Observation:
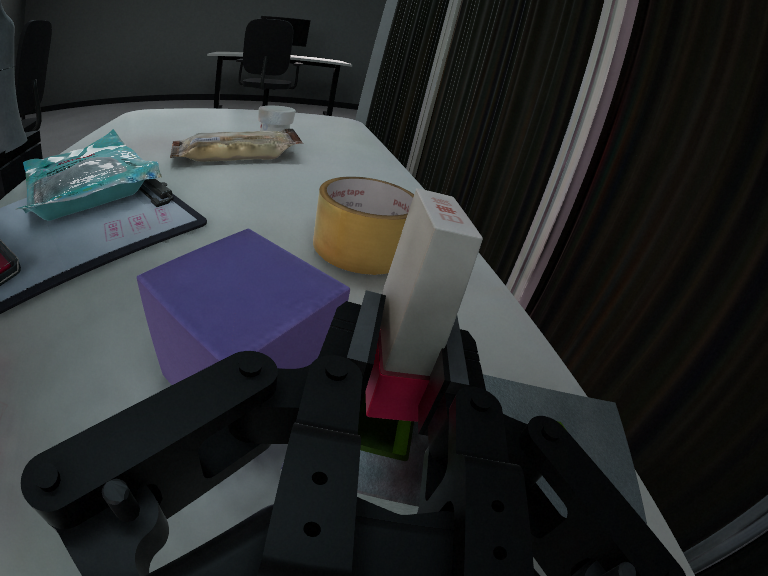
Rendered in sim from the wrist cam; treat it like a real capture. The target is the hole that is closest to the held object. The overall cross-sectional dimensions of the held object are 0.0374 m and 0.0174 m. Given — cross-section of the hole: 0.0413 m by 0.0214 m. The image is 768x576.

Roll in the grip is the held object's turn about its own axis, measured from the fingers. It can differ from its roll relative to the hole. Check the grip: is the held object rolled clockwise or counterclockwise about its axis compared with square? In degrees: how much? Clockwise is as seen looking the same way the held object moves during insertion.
counterclockwise, 8°
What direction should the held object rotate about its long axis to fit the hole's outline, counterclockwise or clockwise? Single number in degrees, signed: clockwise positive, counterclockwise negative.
+12
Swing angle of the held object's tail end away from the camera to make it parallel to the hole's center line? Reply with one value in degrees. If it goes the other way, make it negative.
-5
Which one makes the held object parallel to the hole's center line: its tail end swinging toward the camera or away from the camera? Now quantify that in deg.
toward, 5°
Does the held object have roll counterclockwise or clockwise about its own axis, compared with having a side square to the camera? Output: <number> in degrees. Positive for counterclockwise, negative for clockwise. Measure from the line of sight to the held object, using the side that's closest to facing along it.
+17
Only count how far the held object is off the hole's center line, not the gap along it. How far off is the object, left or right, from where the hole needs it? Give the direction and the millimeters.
2 mm left
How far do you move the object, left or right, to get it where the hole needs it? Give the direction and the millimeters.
2 mm right
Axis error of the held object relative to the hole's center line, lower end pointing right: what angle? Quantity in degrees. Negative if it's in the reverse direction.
-1
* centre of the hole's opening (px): [385, 403]
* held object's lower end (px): [389, 378]
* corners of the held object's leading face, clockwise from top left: [364, 341], [407, 347], [419, 422], [366, 417]
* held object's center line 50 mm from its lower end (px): [432, 252]
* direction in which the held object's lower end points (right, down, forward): [-0.23, 0.83, 0.50]
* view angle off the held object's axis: 47°
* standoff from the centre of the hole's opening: 15 mm
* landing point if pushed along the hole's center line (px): [381, 403]
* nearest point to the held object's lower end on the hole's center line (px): [394, 379]
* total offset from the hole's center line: 2 mm
